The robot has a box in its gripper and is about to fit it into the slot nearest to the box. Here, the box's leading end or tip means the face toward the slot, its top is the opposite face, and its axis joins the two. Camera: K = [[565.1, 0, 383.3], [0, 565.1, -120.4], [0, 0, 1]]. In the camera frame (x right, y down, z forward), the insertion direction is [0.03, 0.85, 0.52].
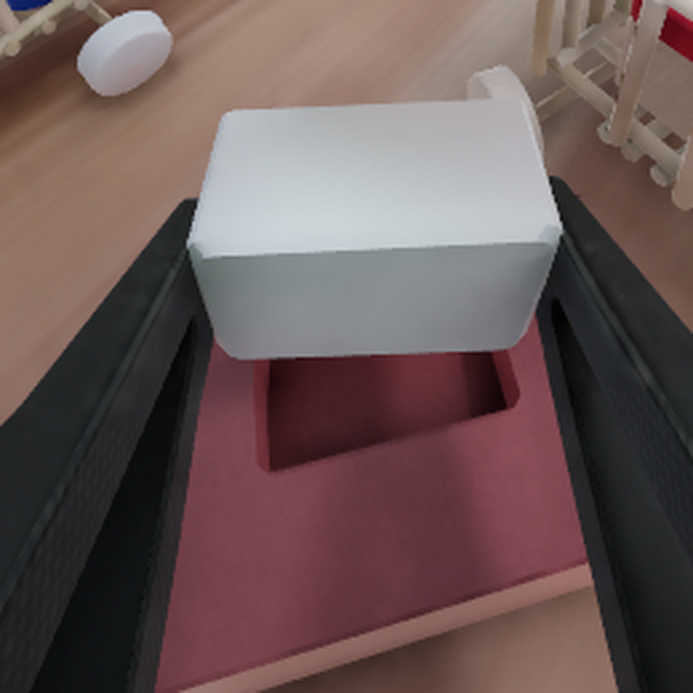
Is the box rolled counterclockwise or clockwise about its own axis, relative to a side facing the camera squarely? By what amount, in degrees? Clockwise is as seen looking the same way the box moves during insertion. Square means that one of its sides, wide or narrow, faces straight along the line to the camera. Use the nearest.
Clockwise, 3.7°
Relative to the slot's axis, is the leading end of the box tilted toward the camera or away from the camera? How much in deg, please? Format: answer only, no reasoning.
Toward, 3.5°
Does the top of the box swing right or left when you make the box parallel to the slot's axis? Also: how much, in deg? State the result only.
Left, 0.5°
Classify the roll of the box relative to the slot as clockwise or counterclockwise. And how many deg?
Clockwise, 9.0°
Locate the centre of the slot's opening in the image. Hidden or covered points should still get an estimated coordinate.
(381, 363)
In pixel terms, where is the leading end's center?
(376, 282)
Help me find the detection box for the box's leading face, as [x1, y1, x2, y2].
[229, 212, 523, 366]
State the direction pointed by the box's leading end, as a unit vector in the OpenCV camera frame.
[0.03, 0.88, 0.47]
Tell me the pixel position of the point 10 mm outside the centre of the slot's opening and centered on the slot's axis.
(380, 343)
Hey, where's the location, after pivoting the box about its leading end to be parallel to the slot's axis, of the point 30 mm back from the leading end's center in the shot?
(367, 184)
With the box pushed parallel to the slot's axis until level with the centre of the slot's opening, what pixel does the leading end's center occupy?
(383, 363)
